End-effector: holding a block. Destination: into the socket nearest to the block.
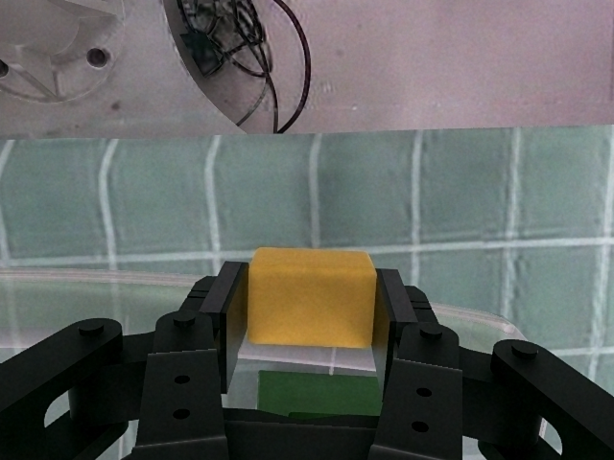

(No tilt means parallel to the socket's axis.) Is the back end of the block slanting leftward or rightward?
It slants leftward.
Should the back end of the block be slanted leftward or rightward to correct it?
It should be slanted rightward.
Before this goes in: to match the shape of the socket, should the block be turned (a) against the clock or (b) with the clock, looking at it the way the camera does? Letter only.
a
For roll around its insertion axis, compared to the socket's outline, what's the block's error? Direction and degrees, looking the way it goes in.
Clockwise 4°
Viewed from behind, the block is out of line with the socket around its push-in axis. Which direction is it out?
Clockwise
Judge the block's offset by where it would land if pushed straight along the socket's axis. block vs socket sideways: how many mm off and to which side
15 mm, left
